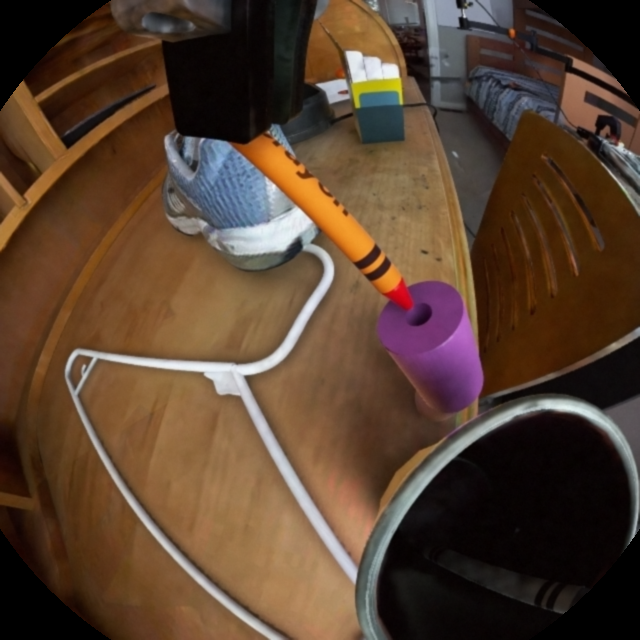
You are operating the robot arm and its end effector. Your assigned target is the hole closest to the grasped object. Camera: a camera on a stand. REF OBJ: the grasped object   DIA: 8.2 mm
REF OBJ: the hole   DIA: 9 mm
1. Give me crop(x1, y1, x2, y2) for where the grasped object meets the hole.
crop(360, 230, 470, 340)
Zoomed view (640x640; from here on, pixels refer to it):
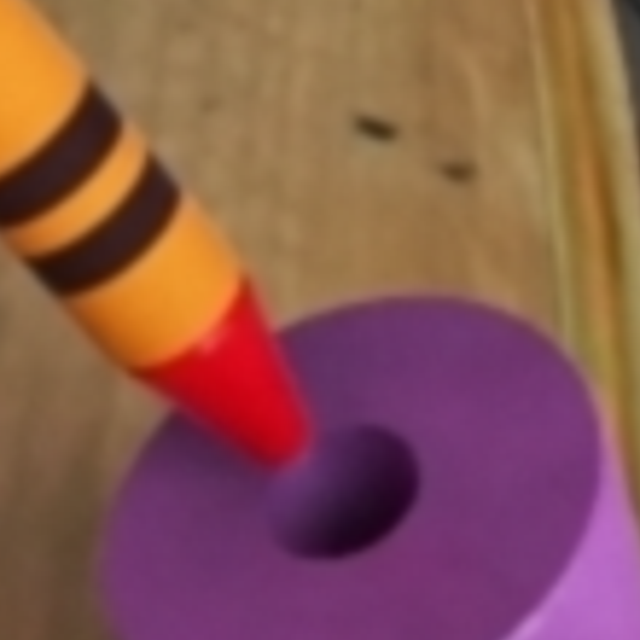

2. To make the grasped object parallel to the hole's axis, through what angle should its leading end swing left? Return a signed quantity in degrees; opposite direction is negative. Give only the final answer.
8

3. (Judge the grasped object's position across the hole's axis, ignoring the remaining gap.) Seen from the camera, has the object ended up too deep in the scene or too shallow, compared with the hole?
Too deep

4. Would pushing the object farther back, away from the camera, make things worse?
Yes

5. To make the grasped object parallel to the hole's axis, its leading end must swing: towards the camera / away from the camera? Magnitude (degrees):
Away, 6°

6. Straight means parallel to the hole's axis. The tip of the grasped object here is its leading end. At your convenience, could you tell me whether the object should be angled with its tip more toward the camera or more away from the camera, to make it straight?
Away

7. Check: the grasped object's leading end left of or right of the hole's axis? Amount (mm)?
Left, 1.4 mm

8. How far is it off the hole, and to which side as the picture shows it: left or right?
1.4 mm to the left

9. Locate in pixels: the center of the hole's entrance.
(340, 490)

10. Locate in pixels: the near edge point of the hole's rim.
(371, 546)

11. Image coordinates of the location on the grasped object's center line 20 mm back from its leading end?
(65, 180)

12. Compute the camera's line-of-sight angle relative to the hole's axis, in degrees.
45°

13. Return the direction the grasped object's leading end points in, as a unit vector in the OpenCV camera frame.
[0.68, 0.60, 0.42]

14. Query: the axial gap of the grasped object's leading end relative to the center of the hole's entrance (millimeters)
2.4 mm

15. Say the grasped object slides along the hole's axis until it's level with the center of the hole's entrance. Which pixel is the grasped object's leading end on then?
(304, 476)

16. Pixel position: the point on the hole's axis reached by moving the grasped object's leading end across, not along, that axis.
(325, 462)
